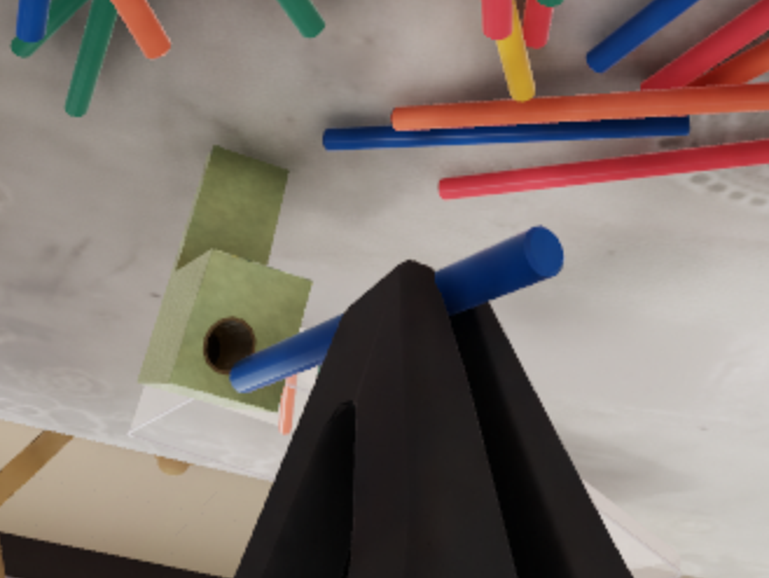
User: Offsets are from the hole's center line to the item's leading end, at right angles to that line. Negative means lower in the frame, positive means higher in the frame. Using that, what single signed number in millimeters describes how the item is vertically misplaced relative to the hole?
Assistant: -4.6 mm
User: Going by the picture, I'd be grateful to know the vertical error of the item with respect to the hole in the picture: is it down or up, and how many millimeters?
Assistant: Down, 4.6 mm
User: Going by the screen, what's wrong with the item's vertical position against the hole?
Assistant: It's low
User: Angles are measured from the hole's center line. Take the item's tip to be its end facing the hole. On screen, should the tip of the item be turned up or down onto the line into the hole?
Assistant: up
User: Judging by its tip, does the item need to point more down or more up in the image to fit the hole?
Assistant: up
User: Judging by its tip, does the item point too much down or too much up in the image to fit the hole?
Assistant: down
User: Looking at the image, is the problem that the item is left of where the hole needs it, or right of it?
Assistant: It's right of it.
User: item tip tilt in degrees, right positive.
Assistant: -8
